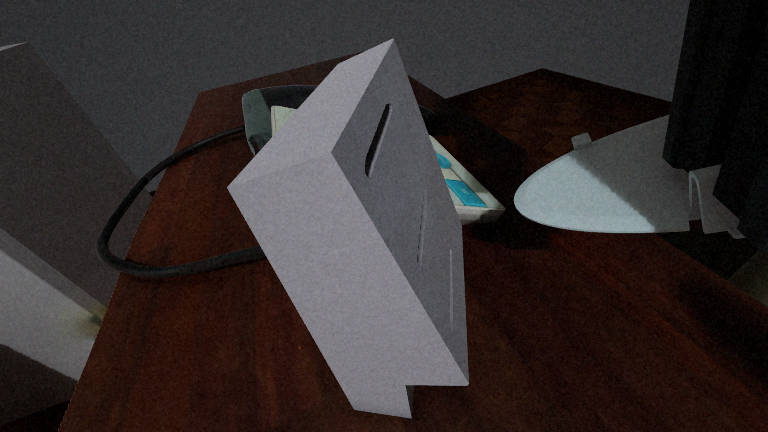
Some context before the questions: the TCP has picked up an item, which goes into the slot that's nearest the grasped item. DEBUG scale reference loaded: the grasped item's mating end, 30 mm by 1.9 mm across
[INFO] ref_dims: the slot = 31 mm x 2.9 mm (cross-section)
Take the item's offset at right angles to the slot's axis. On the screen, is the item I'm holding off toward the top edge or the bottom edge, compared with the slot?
top
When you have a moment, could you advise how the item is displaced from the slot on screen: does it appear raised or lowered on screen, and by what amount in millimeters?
Raised, 1.0 mm
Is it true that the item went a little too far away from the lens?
Yes
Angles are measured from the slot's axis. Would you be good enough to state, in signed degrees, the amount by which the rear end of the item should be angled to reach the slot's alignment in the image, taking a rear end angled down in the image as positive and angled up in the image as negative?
+1.7°
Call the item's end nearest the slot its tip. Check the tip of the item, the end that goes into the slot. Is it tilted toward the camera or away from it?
Away from it
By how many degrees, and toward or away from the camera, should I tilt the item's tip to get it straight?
10.3 degrees, toward the camera.
